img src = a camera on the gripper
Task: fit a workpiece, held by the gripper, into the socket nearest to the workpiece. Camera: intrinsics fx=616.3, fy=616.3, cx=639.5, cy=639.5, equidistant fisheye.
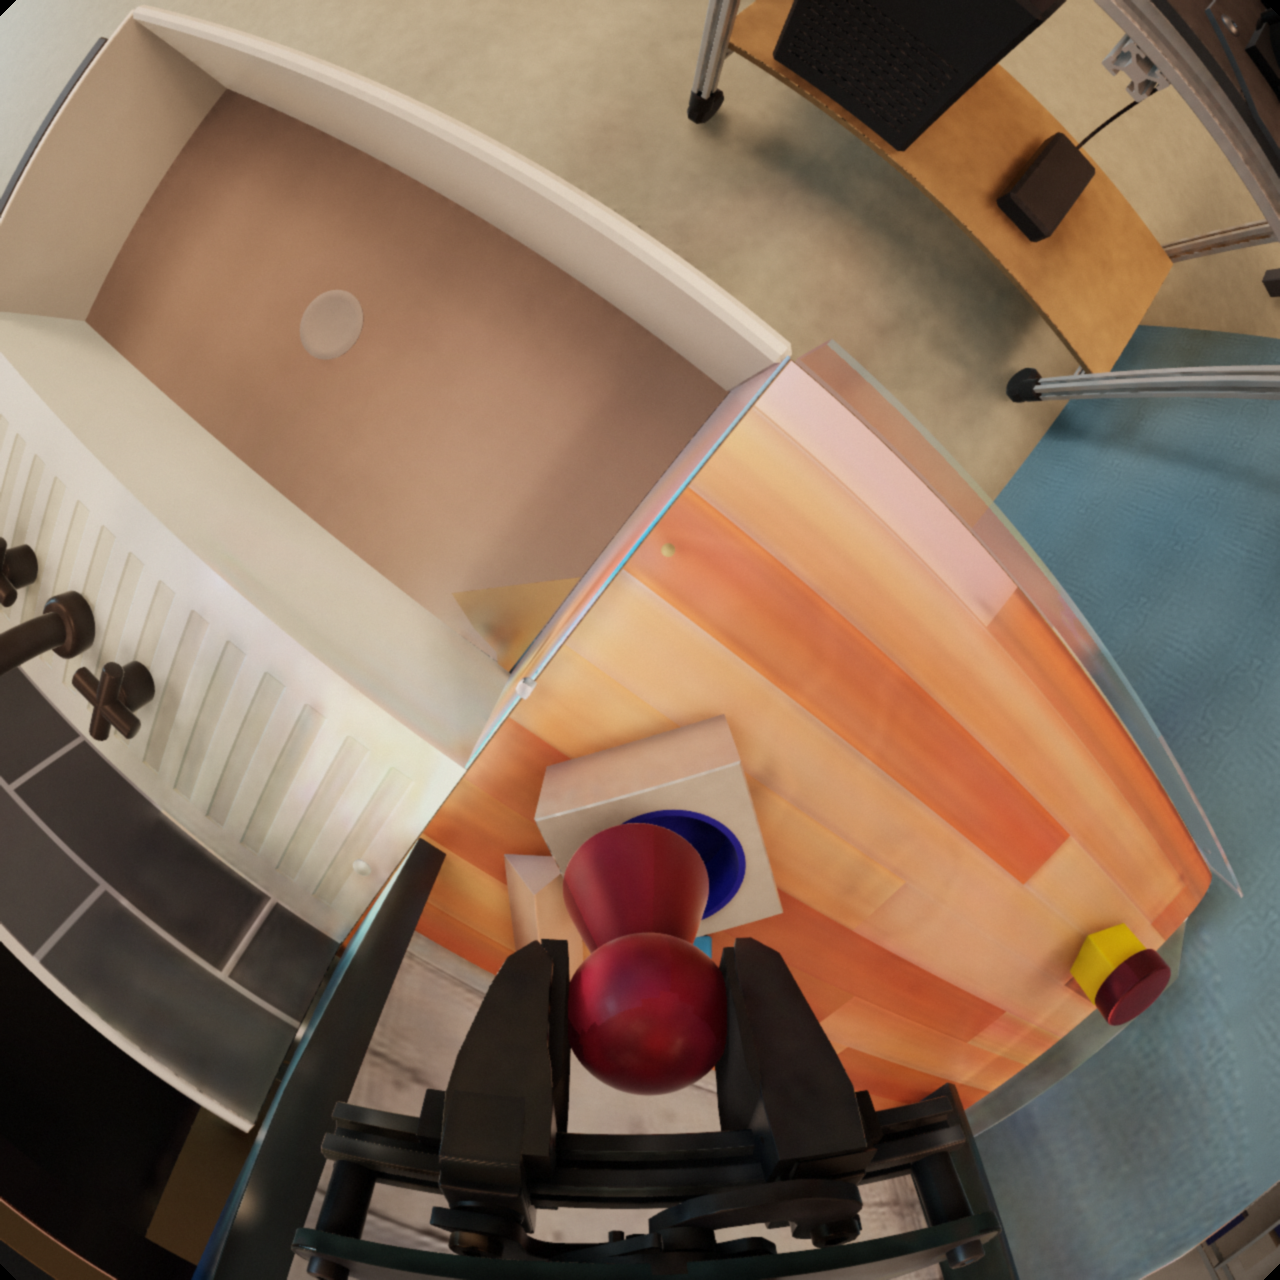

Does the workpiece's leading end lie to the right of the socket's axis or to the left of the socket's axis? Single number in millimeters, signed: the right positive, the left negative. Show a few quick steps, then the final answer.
Leading end at [635, 888], socket at [669, 872]
Gap along the axis ≈ 16.0 mm
Pushed straight in, it lands at [635, 852]
Its miss has a component of 32.9 px to the left
Scale that way ≈ 3.42 px/mm
Offset = 32.9 / 3.42 = 9.6 mm
Answer: -9.6
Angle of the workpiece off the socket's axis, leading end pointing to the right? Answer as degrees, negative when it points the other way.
-2
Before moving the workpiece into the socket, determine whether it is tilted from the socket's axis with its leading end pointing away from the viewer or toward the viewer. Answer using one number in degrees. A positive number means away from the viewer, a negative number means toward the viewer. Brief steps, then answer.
Leading end at [635, 888]
50 mm back along its center line: [644, 996]
If it were straight, that would be at [639, 1037]
The difference has a component of 35.2 px toward the viewer
At about 2.87 px/mm, that's 35.2 / 2.87 = 12.3 mm
Its back end leans asin(12.3 / 50) = 14° that way, so its leading end points away from the viewer
Answer: 14
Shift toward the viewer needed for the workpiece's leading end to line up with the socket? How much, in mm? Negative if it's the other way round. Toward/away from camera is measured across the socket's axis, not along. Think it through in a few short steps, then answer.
Leading end at [635, 888], socket at [669, 872]
Gap along the axis ≈ 16.0 mm
Pushed straight in, it lands at [635, 852]
Its miss has a component of 21.9 px toward the viewer
Scale that way ≈ 2.63 px/mm
Offset = 21.9 / 2.63 = 8.3 mm
Answer: -8.3
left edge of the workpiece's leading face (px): [563, 891]
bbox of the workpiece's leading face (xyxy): [563, 821, 708, 948]
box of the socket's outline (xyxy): [599, 816, 738, 922]
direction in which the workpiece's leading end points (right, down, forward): [-0.04, -0.05, 1.00]
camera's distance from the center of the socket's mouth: 18.7 cm
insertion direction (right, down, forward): [-0.02, -0.30, 0.95]
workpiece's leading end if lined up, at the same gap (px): [672, 908]
